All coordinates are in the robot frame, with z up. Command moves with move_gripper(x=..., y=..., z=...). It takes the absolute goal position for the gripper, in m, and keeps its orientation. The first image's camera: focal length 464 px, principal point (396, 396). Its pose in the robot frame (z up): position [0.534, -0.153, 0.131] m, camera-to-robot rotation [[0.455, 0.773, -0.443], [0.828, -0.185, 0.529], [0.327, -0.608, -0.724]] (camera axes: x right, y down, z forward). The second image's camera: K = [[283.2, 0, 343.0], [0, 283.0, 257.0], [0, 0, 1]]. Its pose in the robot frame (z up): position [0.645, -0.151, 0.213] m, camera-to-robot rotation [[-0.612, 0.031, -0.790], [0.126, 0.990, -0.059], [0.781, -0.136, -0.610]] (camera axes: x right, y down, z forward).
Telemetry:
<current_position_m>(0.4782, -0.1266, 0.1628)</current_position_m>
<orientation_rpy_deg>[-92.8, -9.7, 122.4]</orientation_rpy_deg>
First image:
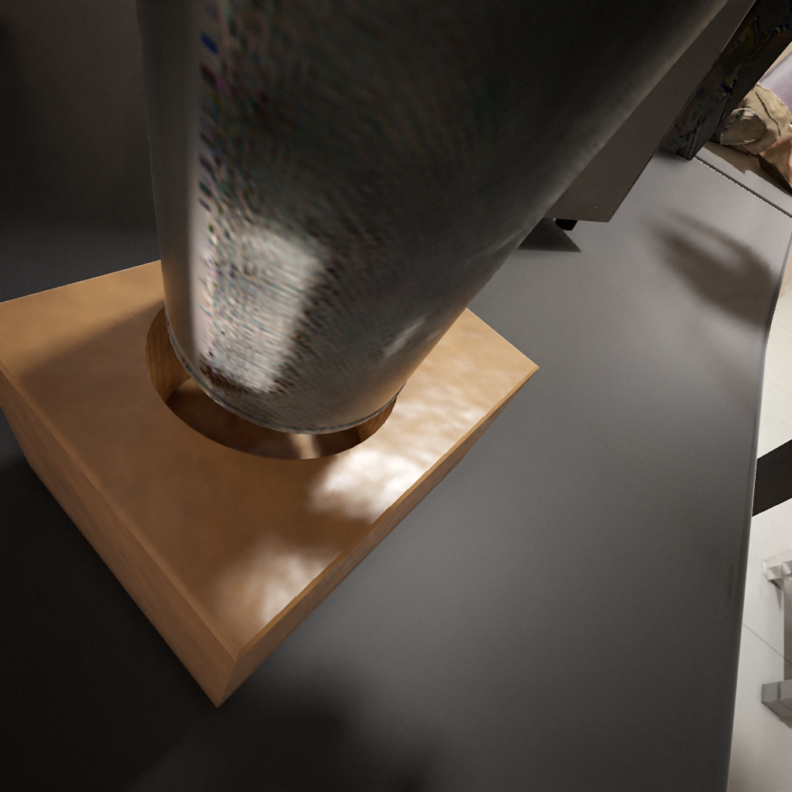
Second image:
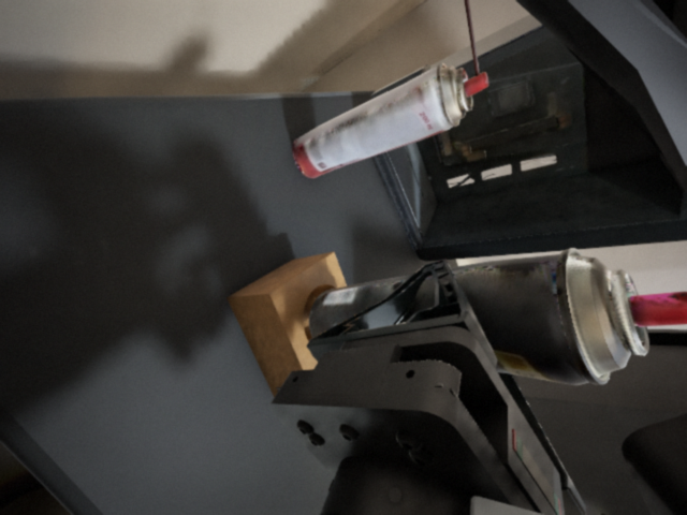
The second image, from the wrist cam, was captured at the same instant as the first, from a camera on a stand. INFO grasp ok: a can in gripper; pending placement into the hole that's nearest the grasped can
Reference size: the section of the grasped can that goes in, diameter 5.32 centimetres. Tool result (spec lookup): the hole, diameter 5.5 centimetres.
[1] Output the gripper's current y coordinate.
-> -0.1266 m
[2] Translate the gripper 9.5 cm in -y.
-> move_gripper(x=0.4782, y=-0.2216, z=0.1628)
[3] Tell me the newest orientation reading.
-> [-92.8, -9.7, 122.4]
